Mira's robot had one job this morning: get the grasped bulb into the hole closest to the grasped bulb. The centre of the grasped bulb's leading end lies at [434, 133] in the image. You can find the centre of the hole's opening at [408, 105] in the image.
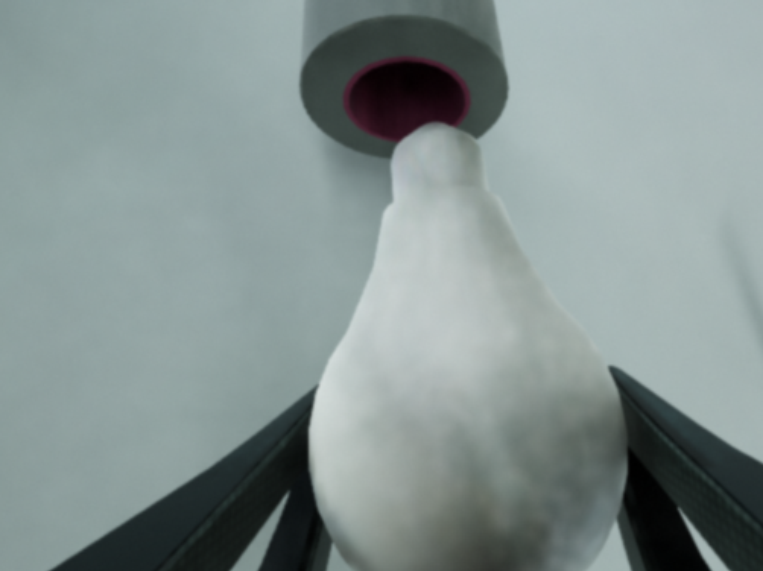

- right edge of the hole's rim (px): [465, 103]
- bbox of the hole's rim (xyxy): [348, 61, 465, 139]
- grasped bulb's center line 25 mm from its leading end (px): [443, 211]
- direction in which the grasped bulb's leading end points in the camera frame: [-0.12, -0.93, 0.34]
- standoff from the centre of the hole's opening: 13.5 mm
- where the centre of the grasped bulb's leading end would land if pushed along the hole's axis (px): [431, 95]

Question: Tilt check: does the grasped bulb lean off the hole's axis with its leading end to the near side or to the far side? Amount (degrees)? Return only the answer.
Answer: 0°

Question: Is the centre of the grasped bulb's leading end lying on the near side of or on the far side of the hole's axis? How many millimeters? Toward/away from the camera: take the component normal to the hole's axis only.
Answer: 4.2 mm to the near side

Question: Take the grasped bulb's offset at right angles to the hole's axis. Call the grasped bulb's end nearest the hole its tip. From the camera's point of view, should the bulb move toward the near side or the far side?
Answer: Toward the far side.

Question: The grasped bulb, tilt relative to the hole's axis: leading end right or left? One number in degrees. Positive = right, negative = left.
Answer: -1
